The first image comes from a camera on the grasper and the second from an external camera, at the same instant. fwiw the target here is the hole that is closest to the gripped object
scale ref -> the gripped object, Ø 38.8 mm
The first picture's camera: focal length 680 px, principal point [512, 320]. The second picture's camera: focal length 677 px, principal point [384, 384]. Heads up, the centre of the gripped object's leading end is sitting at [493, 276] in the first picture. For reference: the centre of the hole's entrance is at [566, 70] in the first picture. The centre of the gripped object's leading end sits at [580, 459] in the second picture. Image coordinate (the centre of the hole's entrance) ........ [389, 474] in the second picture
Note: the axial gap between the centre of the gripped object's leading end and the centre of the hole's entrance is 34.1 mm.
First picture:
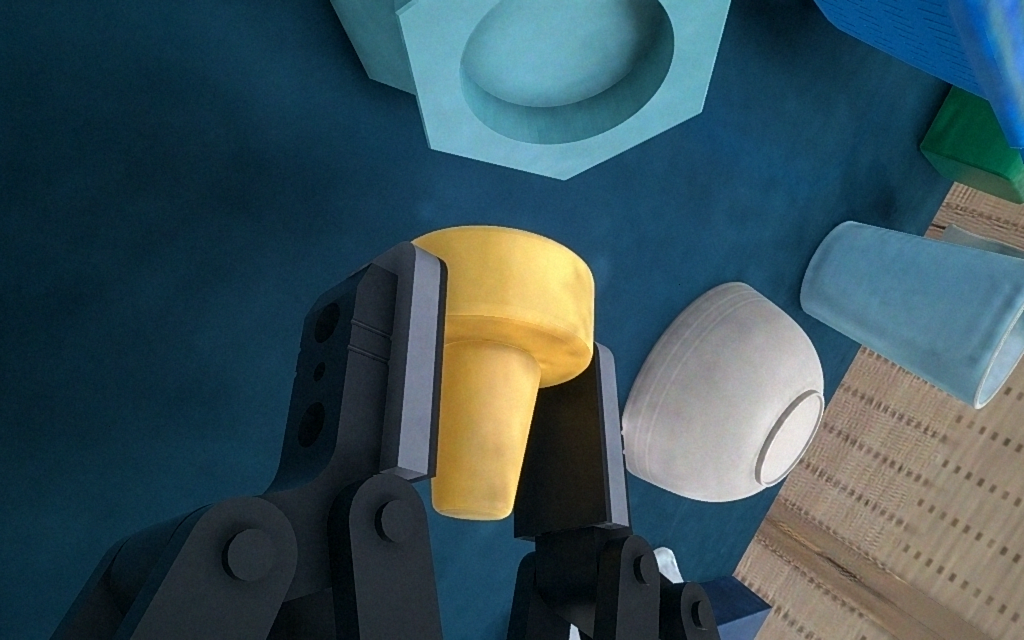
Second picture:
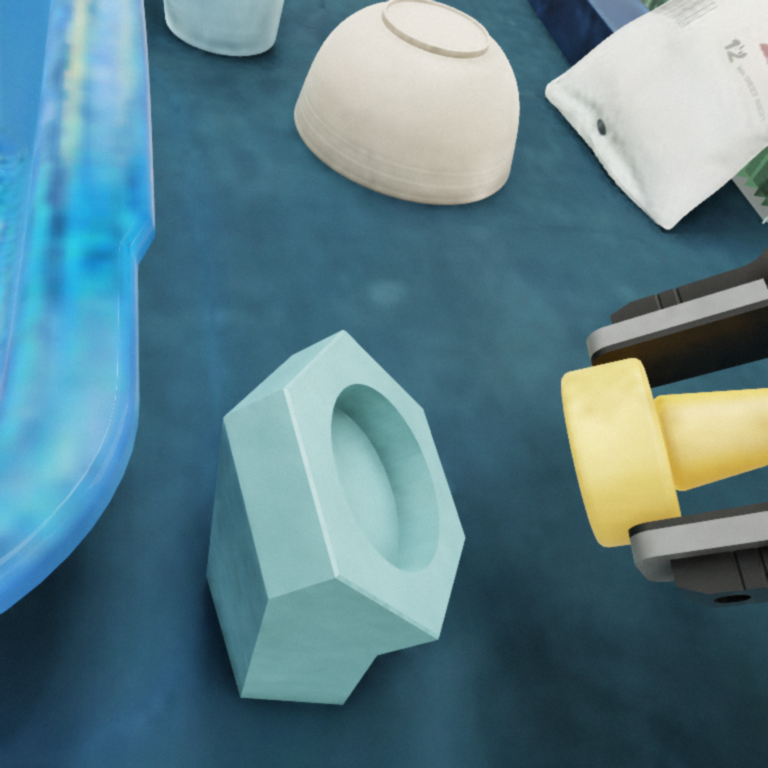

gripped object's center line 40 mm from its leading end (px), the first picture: [474, 484]
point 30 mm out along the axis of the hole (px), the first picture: [593, 193]
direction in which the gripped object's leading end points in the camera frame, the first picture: [0.07, -0.91, 0.41]
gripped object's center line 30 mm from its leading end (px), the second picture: [727, 432]
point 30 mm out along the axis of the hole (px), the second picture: [517, 425]
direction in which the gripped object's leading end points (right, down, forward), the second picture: [-0.92, 0.22, 0.32]
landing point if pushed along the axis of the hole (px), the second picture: [446, 505]
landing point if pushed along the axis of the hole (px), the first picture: [476, 141]

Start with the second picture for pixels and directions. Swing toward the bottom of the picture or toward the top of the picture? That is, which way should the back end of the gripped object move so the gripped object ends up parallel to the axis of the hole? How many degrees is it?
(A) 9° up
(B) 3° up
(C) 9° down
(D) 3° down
A

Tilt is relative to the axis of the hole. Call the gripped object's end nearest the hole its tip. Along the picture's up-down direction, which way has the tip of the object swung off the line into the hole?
Upward

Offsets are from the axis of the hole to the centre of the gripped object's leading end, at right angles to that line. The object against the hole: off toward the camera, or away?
away

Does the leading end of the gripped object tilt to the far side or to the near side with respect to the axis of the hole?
near side

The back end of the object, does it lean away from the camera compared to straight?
Yes

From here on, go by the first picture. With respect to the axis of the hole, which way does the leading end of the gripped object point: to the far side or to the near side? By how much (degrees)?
near side, 1°

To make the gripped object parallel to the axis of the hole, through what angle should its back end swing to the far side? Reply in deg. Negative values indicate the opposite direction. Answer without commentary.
-1

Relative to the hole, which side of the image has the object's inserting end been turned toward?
Right

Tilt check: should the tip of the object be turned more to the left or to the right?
left
